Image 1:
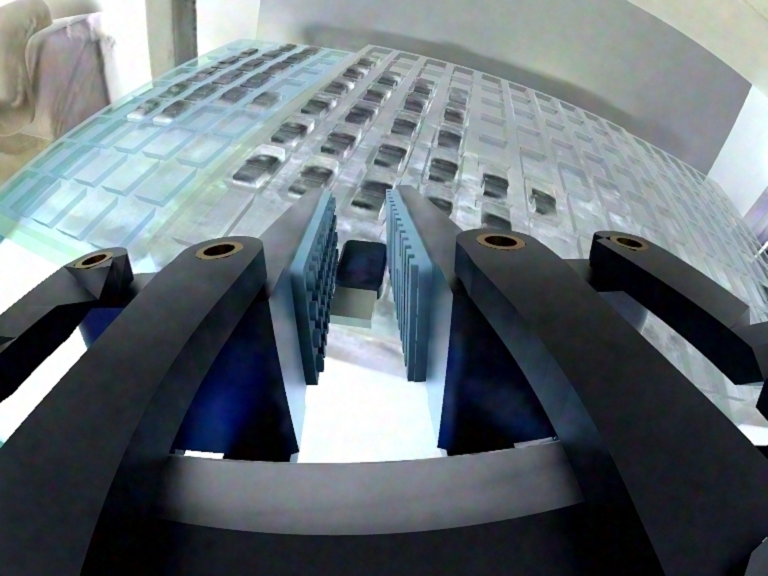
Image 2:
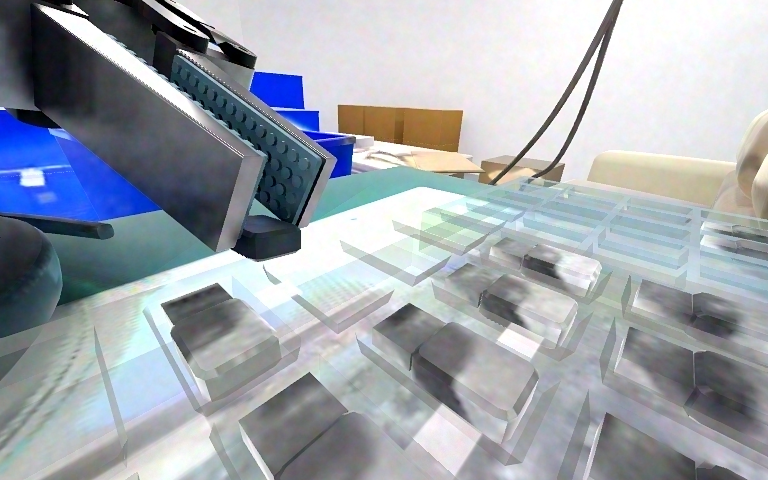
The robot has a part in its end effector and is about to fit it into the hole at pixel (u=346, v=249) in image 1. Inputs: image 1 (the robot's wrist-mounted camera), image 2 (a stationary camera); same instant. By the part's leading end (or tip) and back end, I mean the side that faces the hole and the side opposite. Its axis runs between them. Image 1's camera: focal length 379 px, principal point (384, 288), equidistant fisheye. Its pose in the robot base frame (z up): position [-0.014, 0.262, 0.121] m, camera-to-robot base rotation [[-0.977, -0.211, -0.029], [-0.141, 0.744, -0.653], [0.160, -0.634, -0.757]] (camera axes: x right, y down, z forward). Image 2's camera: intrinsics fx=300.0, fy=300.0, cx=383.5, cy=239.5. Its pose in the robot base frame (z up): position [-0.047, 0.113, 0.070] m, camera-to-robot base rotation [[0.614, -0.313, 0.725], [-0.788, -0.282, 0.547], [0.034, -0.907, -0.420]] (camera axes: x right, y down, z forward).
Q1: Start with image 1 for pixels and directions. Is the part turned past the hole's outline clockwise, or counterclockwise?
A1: counterclockwise
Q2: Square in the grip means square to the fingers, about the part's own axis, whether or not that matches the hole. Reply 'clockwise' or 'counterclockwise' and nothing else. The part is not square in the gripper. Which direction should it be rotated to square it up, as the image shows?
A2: counterclockwise
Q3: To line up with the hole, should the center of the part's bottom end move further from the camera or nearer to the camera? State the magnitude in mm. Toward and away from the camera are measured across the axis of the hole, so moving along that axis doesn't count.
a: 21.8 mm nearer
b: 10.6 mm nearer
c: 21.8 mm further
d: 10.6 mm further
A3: c
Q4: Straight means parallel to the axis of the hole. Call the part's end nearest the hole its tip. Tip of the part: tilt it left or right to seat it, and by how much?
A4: Left by 8.7°
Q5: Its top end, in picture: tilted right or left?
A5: left
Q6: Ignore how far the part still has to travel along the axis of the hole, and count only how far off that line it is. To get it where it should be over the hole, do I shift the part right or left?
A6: left
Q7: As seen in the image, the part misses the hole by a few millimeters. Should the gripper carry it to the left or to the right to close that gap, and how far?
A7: To the left, 6.2 mm
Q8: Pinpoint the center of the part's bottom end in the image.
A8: (359, 288)
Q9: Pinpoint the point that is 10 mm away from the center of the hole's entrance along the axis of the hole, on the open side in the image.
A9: (349, 228)
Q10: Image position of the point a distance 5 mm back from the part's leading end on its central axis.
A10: (358, 278)
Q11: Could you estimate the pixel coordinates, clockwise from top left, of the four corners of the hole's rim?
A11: (335, 213), (384, 226), (359, 292), (302, 275)
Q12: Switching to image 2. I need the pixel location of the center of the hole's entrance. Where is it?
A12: (325, 275)
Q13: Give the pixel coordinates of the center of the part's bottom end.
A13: (250, 244)
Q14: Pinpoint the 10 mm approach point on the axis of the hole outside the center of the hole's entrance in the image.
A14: (323, 241)
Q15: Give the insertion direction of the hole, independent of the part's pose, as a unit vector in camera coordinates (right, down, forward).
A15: [-0.03, 0.91, 0.42]
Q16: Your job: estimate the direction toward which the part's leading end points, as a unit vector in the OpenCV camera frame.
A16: [-0.08, 0.96, 0.28]
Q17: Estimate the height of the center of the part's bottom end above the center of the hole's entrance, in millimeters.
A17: 5.4
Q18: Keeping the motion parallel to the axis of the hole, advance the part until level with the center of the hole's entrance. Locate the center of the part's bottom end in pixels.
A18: (253, 261)
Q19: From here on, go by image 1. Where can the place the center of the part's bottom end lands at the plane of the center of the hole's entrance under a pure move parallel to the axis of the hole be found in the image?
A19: (357, 299)
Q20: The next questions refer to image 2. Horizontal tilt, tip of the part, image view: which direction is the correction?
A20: Right
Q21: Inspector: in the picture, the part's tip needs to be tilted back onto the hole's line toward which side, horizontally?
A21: Right
